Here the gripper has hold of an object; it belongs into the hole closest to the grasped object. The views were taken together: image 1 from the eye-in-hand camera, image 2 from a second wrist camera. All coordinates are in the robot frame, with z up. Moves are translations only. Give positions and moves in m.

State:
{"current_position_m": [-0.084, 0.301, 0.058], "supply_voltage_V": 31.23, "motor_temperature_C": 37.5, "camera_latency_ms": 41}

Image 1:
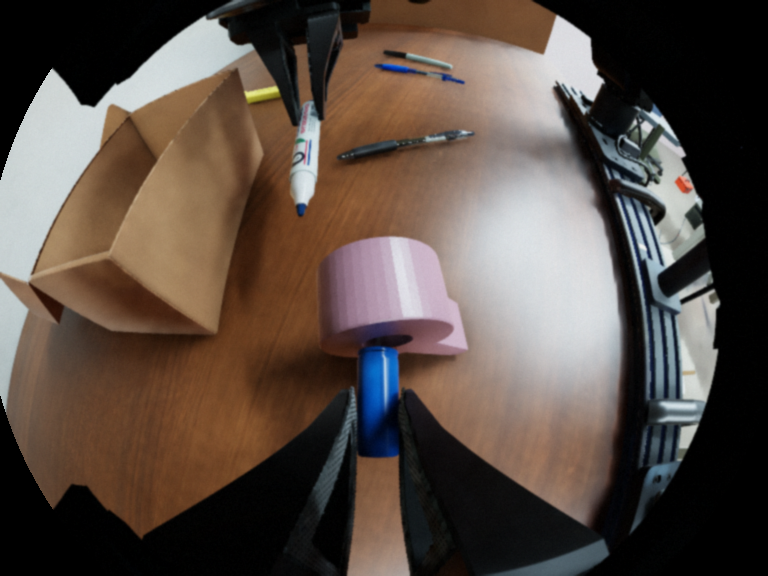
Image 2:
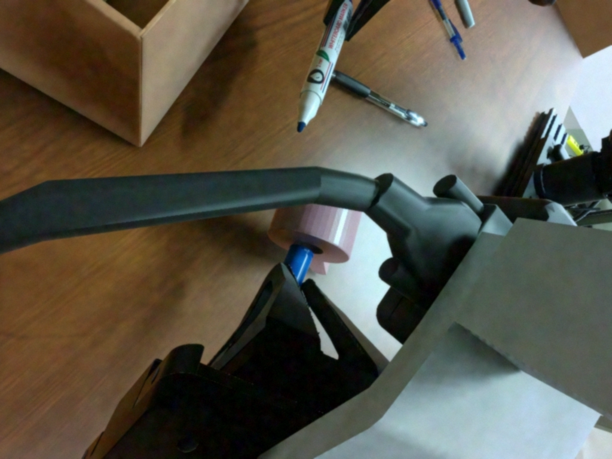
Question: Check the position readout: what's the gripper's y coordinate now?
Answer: 0.301
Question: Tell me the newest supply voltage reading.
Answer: 31.23 V
